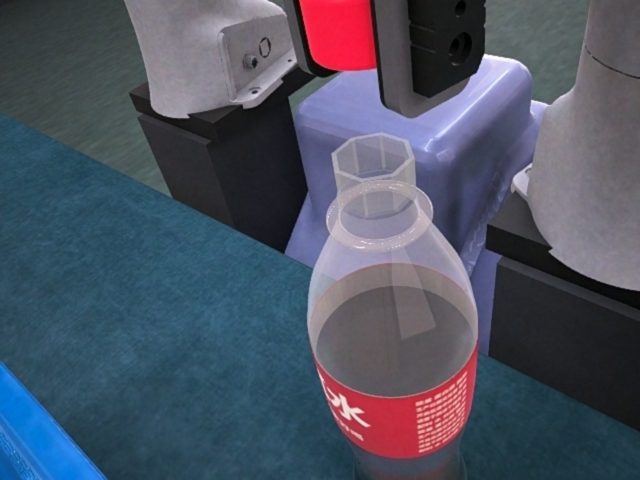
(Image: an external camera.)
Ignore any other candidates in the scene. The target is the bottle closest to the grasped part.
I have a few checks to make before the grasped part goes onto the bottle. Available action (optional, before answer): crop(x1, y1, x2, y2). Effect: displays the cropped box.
crop(230, 0, 540, 310)
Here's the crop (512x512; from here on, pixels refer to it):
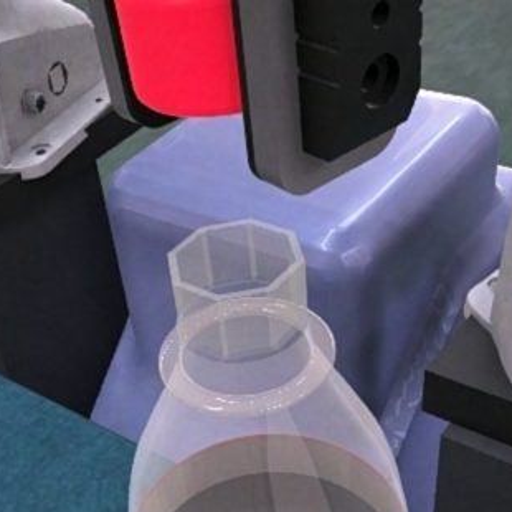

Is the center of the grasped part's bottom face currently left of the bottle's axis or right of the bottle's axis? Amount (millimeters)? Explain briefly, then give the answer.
Bottom at (233, 77), bottle at (234, 257)
Gap along the axis ≈ 31.5 mm
Pushed straight on, it lands at (250, 255)
Its miss has a component of 16.3 px right
Scale that way ≈ 5.91 px/mm
Offset = 16.3 / 5.91 = 2.8 mm
Final answer: 2.8 mm right

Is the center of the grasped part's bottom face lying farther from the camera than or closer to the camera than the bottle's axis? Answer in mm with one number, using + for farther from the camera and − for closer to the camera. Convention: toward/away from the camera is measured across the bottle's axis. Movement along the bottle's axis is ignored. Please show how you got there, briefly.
Bottom at (233, 77), bottle at (234, 257)
Gap along the axis ≈ 31.5 mm
Pushed straight on, it lands at (250, 255)
Its miss has a component of 0.1 px closer to the camera
Scale that way ≈ 3.37 px/mm
Offset = 0.1 / 3.37 = 0.0 mm
Final answer: 0.0

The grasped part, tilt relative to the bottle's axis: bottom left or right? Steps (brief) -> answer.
Bottom at (233, 77)
10 mm back along its center line: (224, 7)
If it were straight, that would be at (227, 8)
The difference has a component of 2.7 px left
At about 7.27 px/mm, that's 2.7 / 7.27 = 0.4 mm
Its top leans asin(0.4 / 10) = 2° that way, so its bottom points right
Final answer: right

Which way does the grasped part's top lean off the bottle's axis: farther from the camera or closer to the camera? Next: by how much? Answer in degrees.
3° farther

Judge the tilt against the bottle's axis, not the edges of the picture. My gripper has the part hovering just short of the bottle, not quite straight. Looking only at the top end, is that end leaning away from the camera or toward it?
Away from the camera.
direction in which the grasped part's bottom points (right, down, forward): [0.19, 0.75, 0.63]
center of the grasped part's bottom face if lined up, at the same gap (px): (214, 80)
